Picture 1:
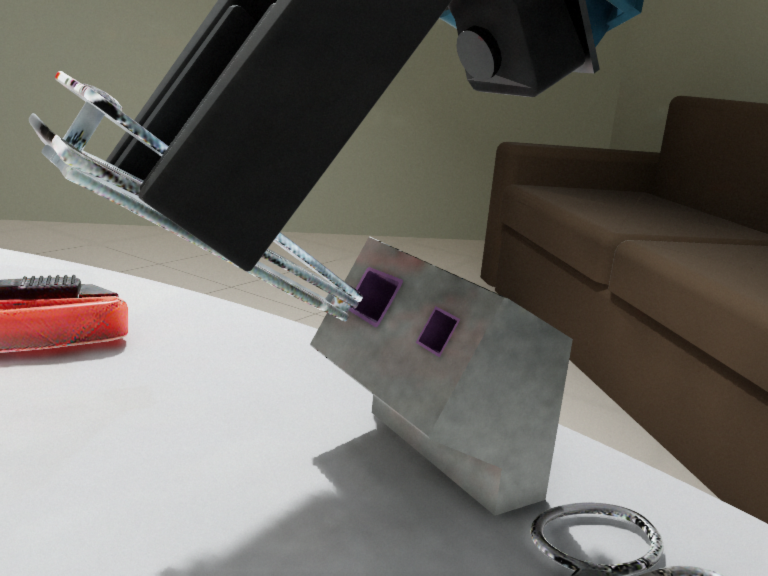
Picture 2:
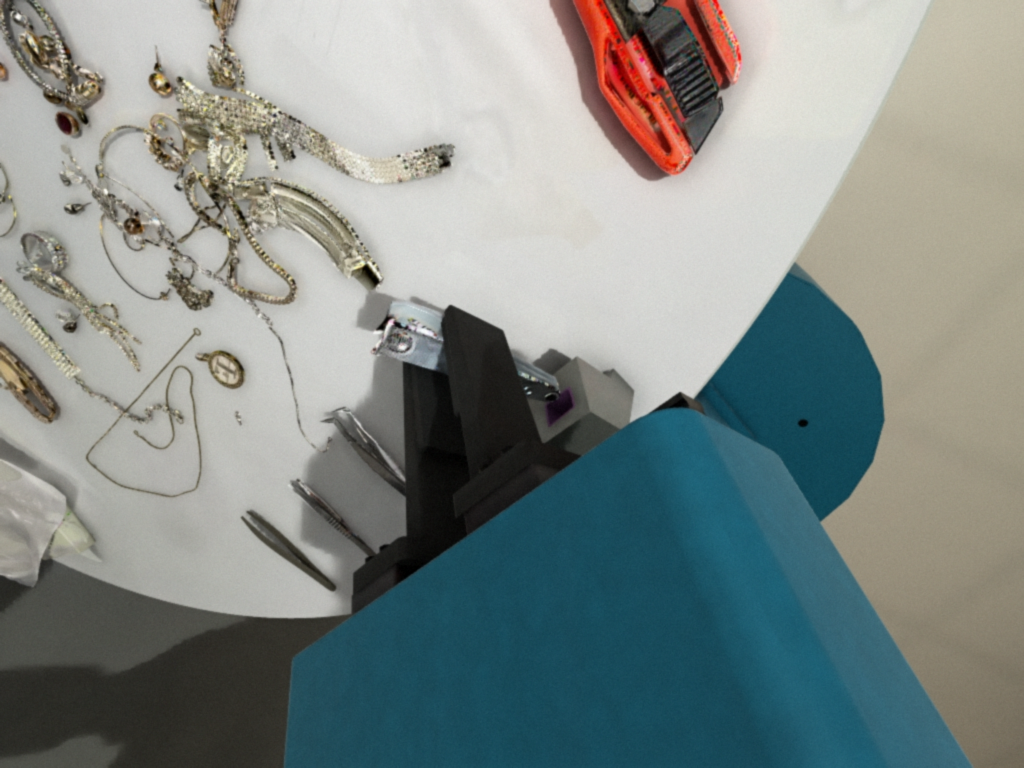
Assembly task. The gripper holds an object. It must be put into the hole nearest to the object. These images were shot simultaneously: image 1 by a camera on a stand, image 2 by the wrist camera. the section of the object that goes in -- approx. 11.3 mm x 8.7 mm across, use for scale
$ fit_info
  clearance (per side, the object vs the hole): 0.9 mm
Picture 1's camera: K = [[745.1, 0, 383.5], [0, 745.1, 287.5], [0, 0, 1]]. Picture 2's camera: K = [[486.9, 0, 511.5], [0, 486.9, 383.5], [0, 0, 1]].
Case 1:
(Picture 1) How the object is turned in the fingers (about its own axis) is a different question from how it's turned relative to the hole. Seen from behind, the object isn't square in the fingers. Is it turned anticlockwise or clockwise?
clockwise

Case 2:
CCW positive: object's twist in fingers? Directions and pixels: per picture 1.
-5.4°

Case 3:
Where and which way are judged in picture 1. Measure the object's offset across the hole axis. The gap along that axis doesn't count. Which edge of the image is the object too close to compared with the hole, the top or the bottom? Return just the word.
bottom

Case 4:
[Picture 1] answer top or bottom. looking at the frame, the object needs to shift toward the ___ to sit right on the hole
top

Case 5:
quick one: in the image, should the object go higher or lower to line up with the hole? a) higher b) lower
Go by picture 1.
a

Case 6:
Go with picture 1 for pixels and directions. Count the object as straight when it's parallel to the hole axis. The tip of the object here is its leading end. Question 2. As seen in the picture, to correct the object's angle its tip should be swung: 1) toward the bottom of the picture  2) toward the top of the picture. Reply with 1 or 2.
2

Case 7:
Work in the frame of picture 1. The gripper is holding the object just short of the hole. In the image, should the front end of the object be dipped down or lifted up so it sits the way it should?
up

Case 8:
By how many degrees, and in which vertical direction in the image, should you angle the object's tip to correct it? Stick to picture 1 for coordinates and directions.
3.8° up

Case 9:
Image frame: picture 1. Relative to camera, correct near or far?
Near

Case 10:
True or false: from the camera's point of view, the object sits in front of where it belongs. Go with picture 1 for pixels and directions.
False

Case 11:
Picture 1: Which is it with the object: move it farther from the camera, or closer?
Move it closer to the camera, 1.8 mm.

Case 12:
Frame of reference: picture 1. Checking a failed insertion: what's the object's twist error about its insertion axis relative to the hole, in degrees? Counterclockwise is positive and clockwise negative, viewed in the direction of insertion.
-4.3°

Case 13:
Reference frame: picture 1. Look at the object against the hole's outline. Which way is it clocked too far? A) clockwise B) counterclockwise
A

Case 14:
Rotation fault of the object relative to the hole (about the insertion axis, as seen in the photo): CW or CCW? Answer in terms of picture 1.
CW

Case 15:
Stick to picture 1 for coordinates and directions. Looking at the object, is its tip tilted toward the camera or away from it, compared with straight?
away

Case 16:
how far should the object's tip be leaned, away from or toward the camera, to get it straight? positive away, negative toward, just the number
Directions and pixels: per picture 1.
-4.3°

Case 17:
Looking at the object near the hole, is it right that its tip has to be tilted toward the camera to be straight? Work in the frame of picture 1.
Yes
